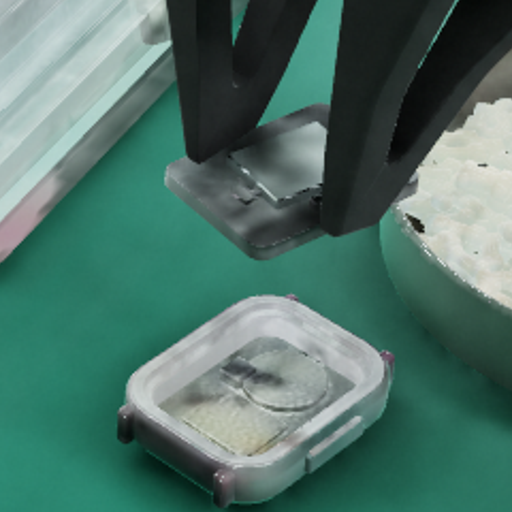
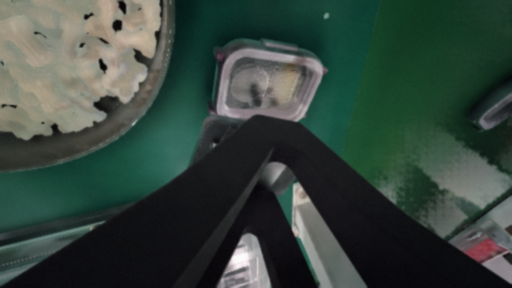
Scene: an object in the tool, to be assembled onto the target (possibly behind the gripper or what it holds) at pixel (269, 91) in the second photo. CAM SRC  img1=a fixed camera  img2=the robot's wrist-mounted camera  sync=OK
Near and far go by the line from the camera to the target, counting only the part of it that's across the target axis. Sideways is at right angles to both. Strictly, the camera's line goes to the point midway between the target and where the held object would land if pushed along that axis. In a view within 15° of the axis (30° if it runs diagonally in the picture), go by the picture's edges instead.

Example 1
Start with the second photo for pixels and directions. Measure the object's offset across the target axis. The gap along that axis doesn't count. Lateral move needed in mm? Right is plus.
17.0 mm
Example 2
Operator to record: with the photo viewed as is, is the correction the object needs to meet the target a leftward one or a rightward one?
Rightward
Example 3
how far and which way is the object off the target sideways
17.0 mm left
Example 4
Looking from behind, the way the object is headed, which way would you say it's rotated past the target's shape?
Clockwise.
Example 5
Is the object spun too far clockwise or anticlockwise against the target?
clockwise
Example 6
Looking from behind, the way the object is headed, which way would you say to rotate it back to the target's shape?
Counterclockwise.
